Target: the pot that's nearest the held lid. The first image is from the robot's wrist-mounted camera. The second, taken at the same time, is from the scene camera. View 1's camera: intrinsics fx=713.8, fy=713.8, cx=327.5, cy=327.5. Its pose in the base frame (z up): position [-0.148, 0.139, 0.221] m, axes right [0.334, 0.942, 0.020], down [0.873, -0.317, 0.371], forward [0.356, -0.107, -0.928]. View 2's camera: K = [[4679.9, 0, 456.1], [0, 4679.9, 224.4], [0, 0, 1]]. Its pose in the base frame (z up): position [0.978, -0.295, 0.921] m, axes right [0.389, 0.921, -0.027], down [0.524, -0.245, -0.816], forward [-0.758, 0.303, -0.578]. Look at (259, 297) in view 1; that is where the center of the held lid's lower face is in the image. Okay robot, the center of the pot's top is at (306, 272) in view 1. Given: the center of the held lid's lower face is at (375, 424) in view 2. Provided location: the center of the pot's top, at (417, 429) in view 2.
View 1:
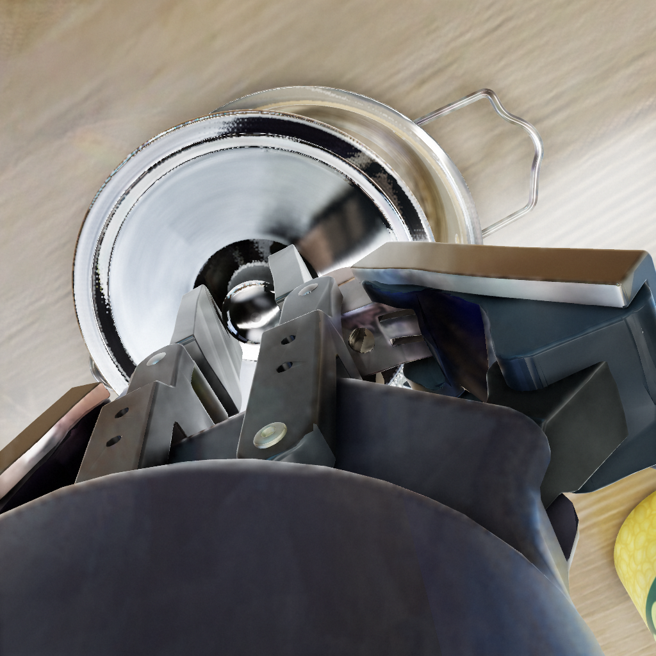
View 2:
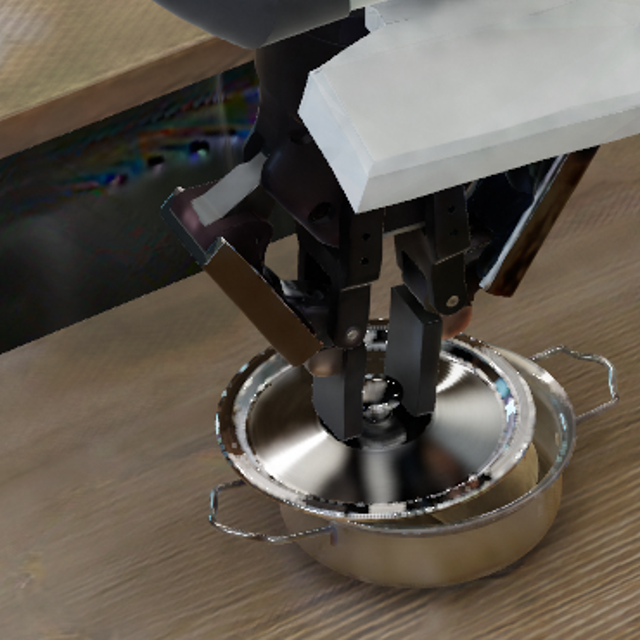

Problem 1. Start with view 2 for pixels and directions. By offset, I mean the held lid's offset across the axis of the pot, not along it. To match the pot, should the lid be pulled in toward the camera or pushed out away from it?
Pushed out

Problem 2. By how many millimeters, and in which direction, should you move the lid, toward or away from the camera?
5.2 mm away from the camera

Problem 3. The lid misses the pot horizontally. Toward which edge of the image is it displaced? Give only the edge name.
left

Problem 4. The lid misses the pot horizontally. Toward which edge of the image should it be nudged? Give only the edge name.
right

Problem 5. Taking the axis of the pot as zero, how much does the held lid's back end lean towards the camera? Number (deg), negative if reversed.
+1
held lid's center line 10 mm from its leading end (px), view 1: (257, 310)
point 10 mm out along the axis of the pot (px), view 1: (306, 283)
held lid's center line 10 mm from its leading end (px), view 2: (375, 398)
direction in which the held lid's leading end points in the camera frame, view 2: [0.02, 0.81, 0.59]
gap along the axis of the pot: 6.7 mm
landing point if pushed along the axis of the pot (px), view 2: (376, 441)
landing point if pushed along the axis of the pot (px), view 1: (261, 289)

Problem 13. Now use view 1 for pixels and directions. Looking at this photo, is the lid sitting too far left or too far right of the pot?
It's sitting too far left.
